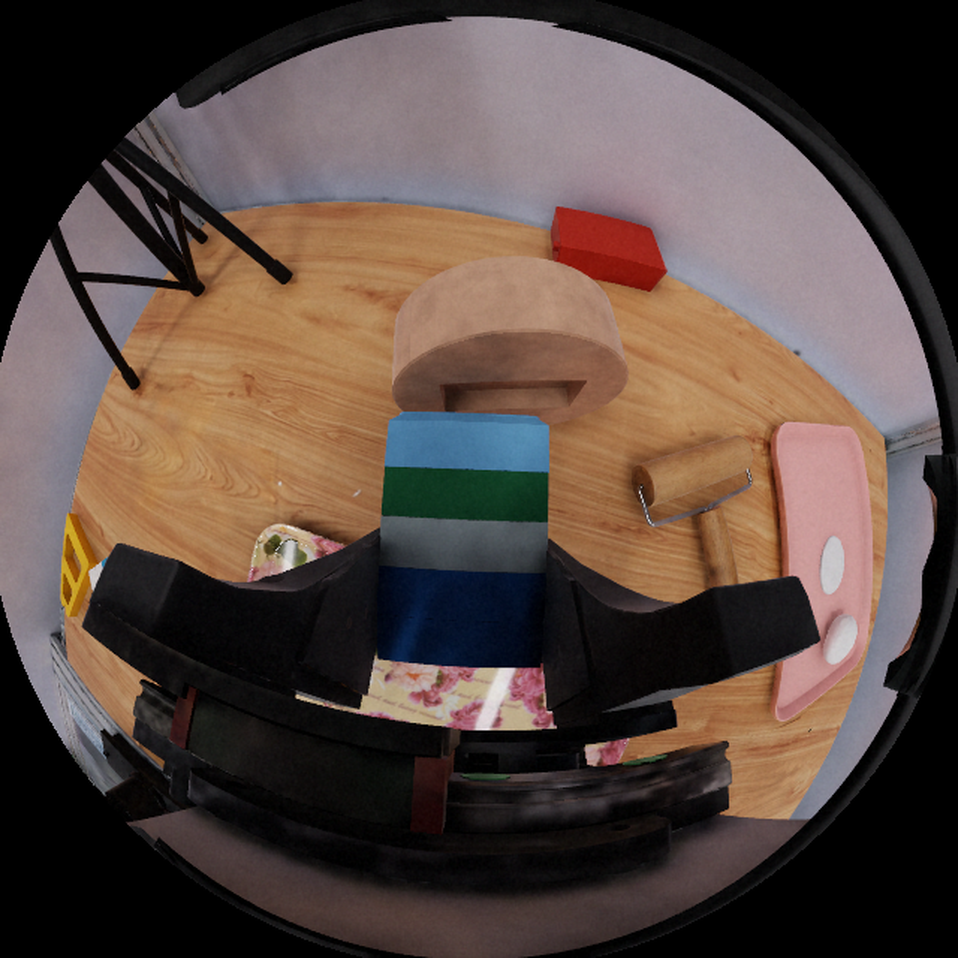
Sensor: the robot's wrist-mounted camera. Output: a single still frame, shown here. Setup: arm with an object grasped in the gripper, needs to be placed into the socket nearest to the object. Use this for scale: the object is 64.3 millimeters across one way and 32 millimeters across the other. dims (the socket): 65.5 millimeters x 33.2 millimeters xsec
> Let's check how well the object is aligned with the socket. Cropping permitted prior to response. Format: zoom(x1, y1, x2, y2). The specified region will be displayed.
zoom(250, 330, 660, 740)
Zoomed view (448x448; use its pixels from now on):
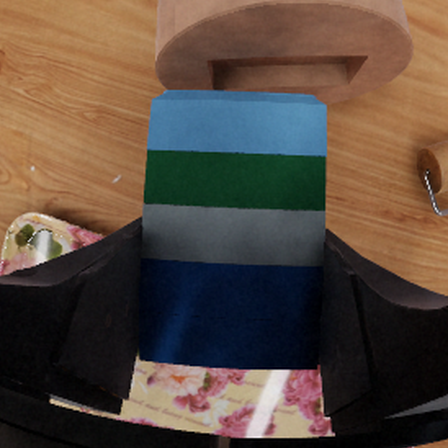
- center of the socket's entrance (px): (285, 73)
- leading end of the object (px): (239, 102)
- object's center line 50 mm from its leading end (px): (234, 227)
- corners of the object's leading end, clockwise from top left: (160, 88), (319, 94), (308, 115), (173, 110)
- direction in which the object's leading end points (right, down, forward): [0.04, -0.99, 0.17]
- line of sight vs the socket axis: 67°
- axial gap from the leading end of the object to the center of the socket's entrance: 15 mm
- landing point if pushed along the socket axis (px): (238, 69)
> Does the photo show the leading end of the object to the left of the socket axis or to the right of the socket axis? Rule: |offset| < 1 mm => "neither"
left
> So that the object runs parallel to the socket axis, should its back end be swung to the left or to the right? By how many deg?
right, 5°
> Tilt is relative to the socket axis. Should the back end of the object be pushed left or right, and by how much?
Right, 5°
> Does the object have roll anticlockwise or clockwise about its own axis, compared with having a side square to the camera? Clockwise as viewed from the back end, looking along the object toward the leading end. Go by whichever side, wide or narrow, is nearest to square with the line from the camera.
anticlockwise
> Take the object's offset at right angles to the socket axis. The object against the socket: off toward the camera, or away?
toward the camera
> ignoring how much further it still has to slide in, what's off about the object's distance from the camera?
it's too close
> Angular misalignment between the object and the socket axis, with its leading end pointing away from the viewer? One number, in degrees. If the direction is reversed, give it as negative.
1
